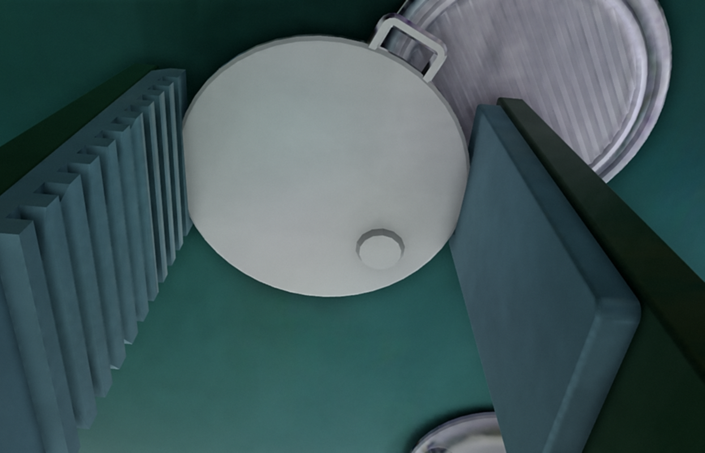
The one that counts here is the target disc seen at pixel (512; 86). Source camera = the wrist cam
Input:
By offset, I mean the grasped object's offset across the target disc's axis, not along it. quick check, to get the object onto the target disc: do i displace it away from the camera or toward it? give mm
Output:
toward the camera, 4 mm
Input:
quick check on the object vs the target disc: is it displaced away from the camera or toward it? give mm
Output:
away from the camera, 4 mm
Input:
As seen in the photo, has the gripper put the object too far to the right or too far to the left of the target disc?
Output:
It has put it too far to the left.
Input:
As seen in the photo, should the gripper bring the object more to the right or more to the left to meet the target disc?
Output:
It should bring it more to the right.
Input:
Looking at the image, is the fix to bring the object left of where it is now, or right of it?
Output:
The fix is to bring it right.
